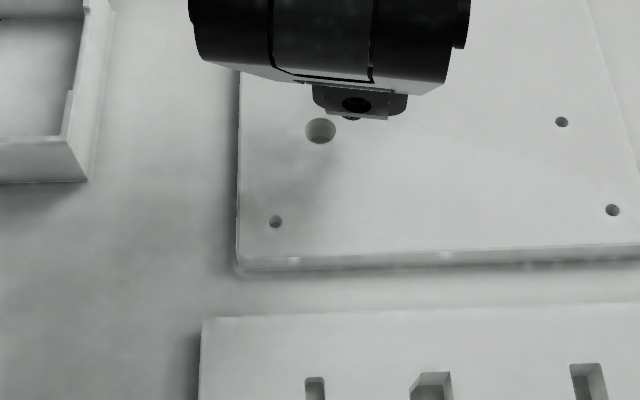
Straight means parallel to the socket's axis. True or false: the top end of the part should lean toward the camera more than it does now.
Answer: False
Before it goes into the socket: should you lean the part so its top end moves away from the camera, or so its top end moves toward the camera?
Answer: away
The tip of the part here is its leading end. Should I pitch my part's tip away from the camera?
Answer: No.
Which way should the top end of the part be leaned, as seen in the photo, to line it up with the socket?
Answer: Left
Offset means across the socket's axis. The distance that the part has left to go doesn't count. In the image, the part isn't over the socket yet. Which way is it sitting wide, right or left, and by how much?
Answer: Right, 8.7 mm
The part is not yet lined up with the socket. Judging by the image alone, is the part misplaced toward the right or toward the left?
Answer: Toward the right
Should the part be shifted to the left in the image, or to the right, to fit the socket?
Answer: It should be shifted to the left.
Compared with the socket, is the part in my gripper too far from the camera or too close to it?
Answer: It's too close to the camera.
